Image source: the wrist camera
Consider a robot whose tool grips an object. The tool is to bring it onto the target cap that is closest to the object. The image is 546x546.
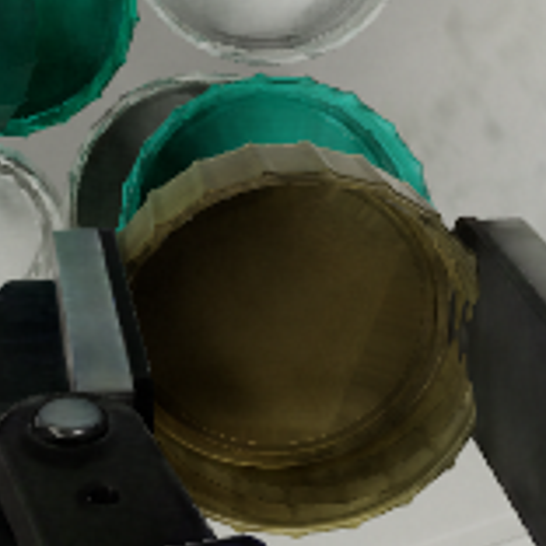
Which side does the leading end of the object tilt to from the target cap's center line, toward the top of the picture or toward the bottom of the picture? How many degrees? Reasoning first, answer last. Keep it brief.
Leading end at [276, 309]
10 mm back along its center line: [295, 353]
If it were straight, that would be at [283, 330]
The difference has a component of 24.4 px toward the bottom of the picture
At about 9.89 px/mm, that's 24.4 / 9.89 = 2.5 mm
Its tail end leans asin(2.5 / 10) = 14° that way, so its leading end points toward the top of the picture
Answer: 14° up

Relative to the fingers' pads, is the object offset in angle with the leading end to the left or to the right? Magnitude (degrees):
0°

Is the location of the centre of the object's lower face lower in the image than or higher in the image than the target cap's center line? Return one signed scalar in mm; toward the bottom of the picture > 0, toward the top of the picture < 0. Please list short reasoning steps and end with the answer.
Leading end at [276, 309], target cap at [277, 233]
Gap along the axis ≈ 32.3 mm
Pushed straight on, it lands at [258, 259]
Its miss has a component of 25.5 px toward the bottom of the picture
Scale that way ≈ 7.75 px/mm
Offset = 25.5 / 7.75 = 3.3 mm
Answer: 3.3

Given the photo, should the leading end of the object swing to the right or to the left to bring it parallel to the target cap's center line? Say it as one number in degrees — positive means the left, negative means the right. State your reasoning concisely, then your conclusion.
Leading end at [276, 309]
10 mm back along its center line: [295, 353]
If it were straight, that would be at [283, 330]
The difference has a component of 12.0 px to the right
At about 10.03 px/mm, that's 12.0 / 10.03 = 1.2 mm
Its tail end leans asin(1.2 / 10) = 7° that way, so its leading end points to the left
Answer: -7
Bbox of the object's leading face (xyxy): [94, 137, 459, 475]
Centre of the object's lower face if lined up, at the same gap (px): [299, 279]
